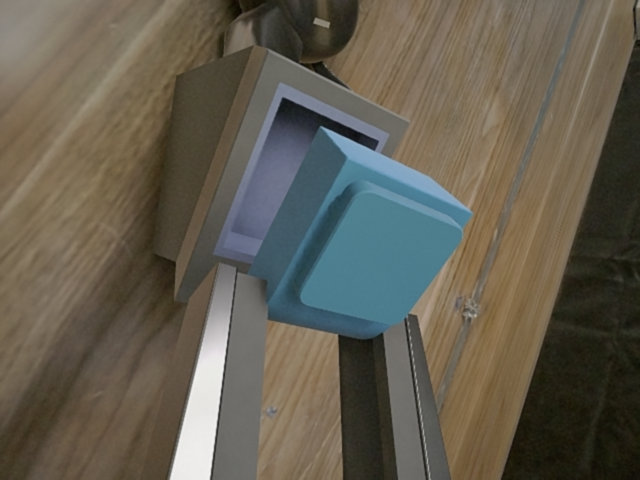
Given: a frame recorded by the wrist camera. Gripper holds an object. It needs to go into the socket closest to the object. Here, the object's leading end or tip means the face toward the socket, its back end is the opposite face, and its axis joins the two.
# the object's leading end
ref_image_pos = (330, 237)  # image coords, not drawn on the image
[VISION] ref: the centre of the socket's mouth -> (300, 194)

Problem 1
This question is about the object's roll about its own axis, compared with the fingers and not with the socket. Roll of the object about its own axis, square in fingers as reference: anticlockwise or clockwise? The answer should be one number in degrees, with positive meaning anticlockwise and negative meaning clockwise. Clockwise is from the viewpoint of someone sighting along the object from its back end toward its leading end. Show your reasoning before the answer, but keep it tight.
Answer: Across its leading end, its midline runs from (290, 308) to (379, 153)
Square in the fingers, that would run from (289, 307) to (380, 153)
So it's rolled about 1° anticlockwise
Final answer: 1

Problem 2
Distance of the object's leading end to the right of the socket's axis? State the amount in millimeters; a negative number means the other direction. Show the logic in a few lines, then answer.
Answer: Leading end at (330, 237), socket at (300, 194)
Gap along the axis ≈ 31.2 mm
Pushed straight in, it lands at (301, 193)
Its miss has a component of 0.4 px to the right
Scale that way ≈ 3.08 px/mm
Offset = 0.4 / 3.08 = 0.1 mm
Final answer: 0.1

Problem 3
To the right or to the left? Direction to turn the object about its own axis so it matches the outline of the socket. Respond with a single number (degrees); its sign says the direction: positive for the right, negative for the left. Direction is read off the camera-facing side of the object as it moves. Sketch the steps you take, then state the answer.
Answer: Across its leading end, its midline runs from (290, 308) to (379, 153)
Matched to the socket, that would run from (292, 308) to (377, 152)
So it's rolled about 1° to the right
Final answer: -1

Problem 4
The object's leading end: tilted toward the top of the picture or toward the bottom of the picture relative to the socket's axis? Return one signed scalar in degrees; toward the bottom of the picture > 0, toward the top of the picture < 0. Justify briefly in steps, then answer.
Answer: Leading end at (330, 237)
20 mm back along its center line: (356, 286)
If it were straight, that would be at (360, 280)
The difference has a component of 6.0 px toward the bottom of the picture
At about 3.99 px/mm, that's 6.0 / 3.99 = 1.5 mm
Its back end leans asin(1.5 / 20) = 4° that way, so its leading end points toward the top of the picture
Final answer: -4

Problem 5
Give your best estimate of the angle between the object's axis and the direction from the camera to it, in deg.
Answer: 36°

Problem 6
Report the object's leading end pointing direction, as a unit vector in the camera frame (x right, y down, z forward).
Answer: [-0.24, -0.52, 0.82]

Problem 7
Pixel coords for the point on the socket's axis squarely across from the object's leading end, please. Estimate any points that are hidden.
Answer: (330, 238)
